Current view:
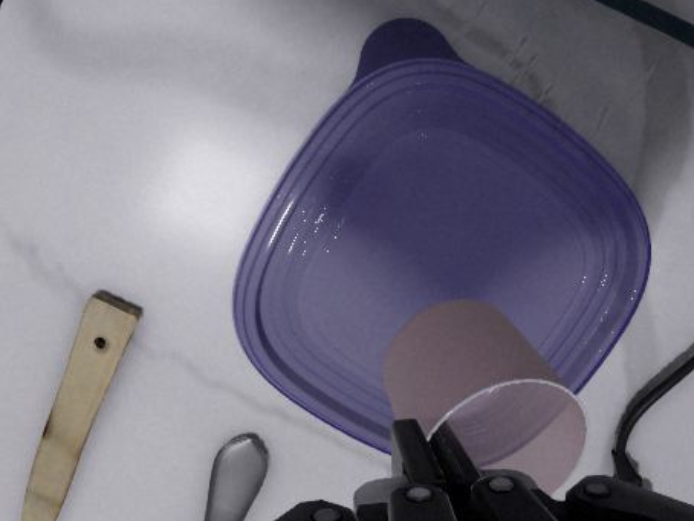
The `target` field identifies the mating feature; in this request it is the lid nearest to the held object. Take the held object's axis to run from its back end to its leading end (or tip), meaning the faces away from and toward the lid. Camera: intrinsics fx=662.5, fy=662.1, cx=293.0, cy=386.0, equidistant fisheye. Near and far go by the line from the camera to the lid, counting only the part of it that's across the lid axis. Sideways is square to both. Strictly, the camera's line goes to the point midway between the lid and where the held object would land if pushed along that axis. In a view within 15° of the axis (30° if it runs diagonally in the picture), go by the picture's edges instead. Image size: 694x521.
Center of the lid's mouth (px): (455, 291)
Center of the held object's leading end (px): (450, 359)
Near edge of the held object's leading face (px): (419, 309)
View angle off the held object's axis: 37°
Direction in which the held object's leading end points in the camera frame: [-0.11, -0.55, 0.83]
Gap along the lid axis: 78 mm
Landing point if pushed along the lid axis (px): (411, 281)
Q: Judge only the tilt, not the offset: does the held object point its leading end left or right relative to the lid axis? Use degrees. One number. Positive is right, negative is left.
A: -2
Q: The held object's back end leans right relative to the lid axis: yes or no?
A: Yes
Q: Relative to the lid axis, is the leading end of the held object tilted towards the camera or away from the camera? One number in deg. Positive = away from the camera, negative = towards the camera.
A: -10
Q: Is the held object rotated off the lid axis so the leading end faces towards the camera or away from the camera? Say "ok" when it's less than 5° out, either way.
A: Towards
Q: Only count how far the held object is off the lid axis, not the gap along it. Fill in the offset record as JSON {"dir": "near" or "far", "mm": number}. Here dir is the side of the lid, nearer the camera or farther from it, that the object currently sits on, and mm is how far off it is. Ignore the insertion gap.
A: {"dir": "near", "mm": 14}
